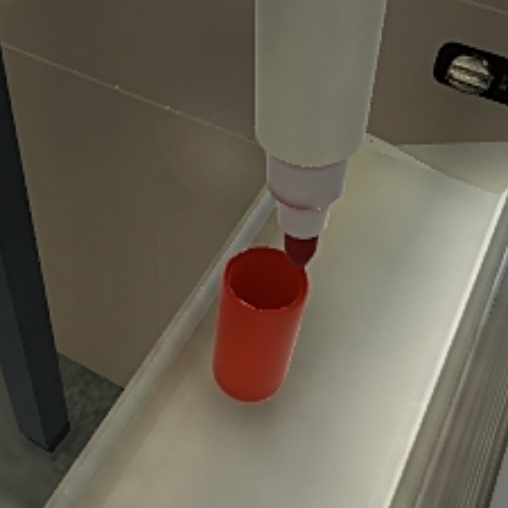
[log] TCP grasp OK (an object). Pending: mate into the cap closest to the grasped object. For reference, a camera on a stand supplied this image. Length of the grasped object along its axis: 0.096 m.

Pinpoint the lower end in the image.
(298, 264)
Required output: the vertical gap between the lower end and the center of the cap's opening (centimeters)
0.3 cm
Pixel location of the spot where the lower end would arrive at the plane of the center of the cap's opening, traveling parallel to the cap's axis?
(295, 280)
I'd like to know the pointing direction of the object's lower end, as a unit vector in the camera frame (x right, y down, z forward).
[0.06, 0.66, 0.75]
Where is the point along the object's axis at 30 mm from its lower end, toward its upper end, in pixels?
(316, 46)
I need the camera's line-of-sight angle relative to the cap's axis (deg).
39.5°
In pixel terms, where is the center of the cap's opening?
(266, 278)
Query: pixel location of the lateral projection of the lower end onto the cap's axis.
(268, 262)
